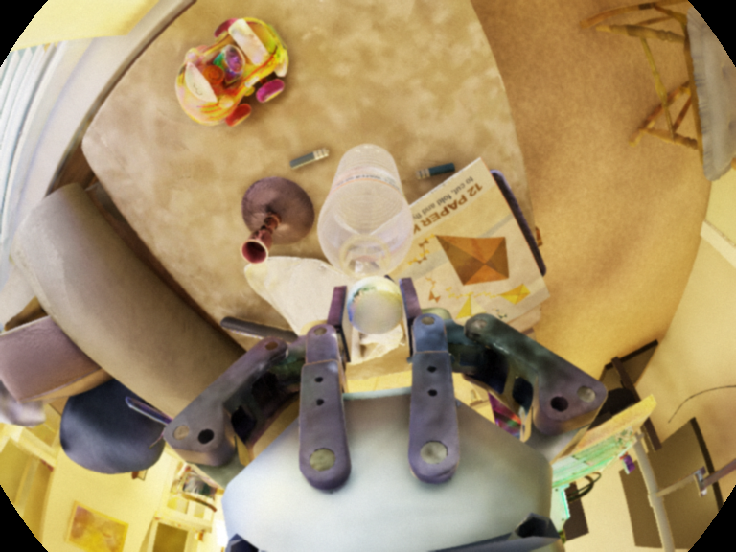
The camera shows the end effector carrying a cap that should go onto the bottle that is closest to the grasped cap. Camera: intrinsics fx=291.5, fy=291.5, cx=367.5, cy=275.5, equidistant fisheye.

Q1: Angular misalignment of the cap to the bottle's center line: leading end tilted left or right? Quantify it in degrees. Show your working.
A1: Leading end at [374, 301]
10 mm back along its center line: [375, 312]
If it were straight, that would be at [375, 315]
The difference has a component of 0.2 px right
At about 2.07 px/mm, that's 0.2 / 2.07 = 0.1 mm
Its back end leans asin(0.1 / 10) = 1° that way, so its leading end points left
Answer: Left, 1°
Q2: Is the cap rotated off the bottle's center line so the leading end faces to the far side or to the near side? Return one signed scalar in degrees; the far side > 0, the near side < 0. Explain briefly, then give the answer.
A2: Leading end at [374, 301]
10 mm back along its center line: [375, 312]
If it were straight, that would be at [375, 315]
The difference has a component of 2.8 px to the near side
At about 1.45 px/mm, that's 2.8 / 1.45 = 1.9 mm
Its back end leans asin(1.9 / 10) = 11° that way, so its leading end points to the far side
Answer: +11
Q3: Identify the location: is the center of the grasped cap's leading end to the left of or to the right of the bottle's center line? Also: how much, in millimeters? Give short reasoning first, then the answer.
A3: Leading end at [374, 301], bottle at [364, 271]
Gap along the axis ≈ 17.1 mm
Pushed straight on, it lands at [374, 280]
Its miss has a component of 9.6 px right
Scale that way ≈ 1.82 px/mm
Offset = 9.6 / 1.82 = 5.3 mm
Answer: Right, 5.3 mm
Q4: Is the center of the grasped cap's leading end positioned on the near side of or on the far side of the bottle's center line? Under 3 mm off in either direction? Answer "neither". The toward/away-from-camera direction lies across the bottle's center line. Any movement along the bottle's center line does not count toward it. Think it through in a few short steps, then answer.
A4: Leading end at [374, 301], bottle at [364, 271]
Gap along the axis ≈ 17.1 mm
Pushed straight on, it lands at [374, 280]
Its miss has a component of 9.4 px to the far side
Scale that way ≈ 1.44 px/mm
Offset = 9.4 / 1.44 = 6.5 mm
Answer: Far side
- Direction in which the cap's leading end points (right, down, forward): [0.00, -0.45, 0.89]
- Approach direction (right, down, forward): [0.01, -0.61, 0.79]
